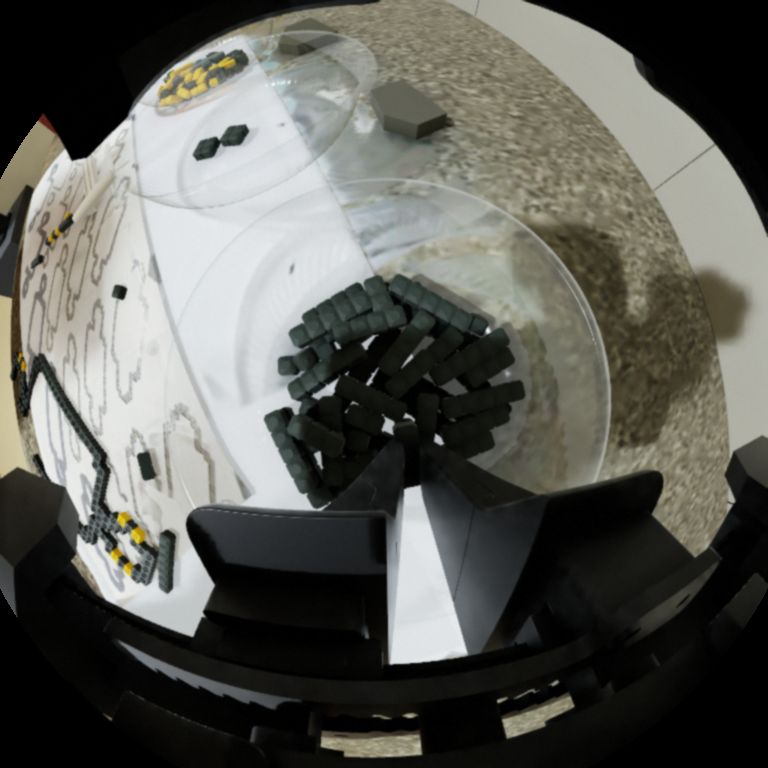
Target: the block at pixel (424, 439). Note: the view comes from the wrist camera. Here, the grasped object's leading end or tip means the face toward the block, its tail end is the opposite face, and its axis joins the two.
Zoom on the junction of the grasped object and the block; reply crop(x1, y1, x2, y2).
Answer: crop(320, 350, 500, 530)
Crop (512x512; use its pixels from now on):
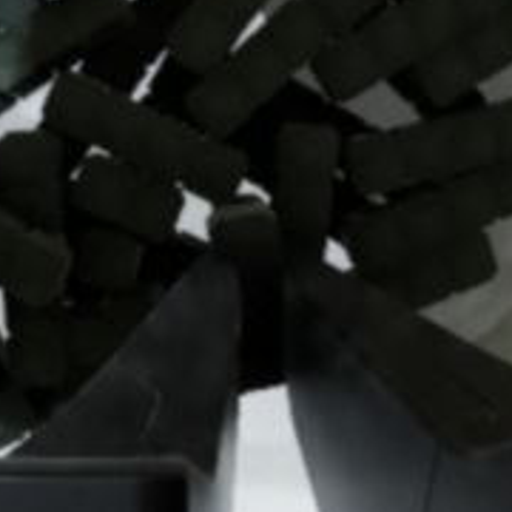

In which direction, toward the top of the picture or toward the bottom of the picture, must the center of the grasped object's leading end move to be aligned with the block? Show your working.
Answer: Leading end at [251, 289], block at [297, 255]
Gap along the axis ≈ 10.9 mm
Pushed straight on, it lands at [245, 273]
Its miss has a component of 16.7 px toward the bottom of the picture
Scale that way ≈ 6.86 px/mm
Offset = 16.7 / 6.86 = 2.4 mm
So: Up

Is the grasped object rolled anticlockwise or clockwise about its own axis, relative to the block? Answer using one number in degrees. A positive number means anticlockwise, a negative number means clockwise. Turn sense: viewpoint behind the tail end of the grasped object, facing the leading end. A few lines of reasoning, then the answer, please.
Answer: Across its leading end, its midline runs from [219, 295] to [283, 282]
Matched to the block, that would run from [219, 286] to [283, 291]
So it's rolled about 18° anticlockwise
So: +18

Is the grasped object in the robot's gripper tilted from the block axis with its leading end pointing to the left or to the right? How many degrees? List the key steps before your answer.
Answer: Leading end at [251, 289]
10 mm back along its center line: [260, 314]
If it were straight, that would be at [258, 306]
The difference has a component of 2.5 px to the right
At about 8.4 px/mm, that's 2.5 / 8.4 = 0.3 mm
Its tail end leans asin(0.3 / 10) = 2° that way, so its leading end points to the left
So: Left, 2°
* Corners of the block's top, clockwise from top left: [283, 120], [343, 127], [308, 383], [250, 378]
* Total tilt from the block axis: 6°
